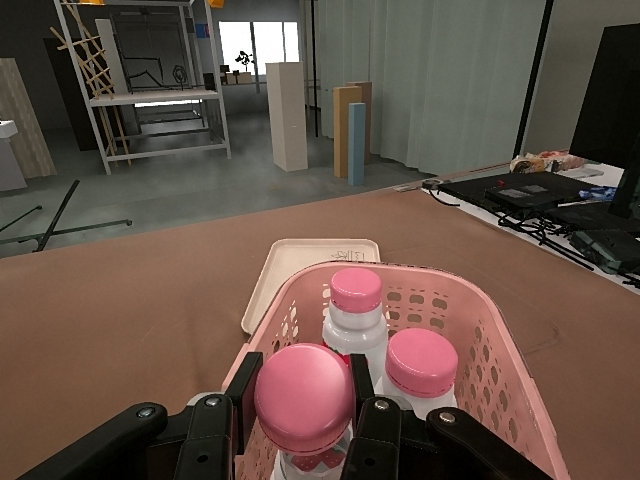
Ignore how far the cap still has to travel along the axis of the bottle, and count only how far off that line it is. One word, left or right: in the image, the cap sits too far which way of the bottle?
left
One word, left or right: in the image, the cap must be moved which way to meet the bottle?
right
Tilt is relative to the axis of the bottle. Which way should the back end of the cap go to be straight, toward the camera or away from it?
Away from the camera, by 13.7°.
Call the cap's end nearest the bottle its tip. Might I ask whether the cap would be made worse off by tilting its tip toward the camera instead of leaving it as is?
No
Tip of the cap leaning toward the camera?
No
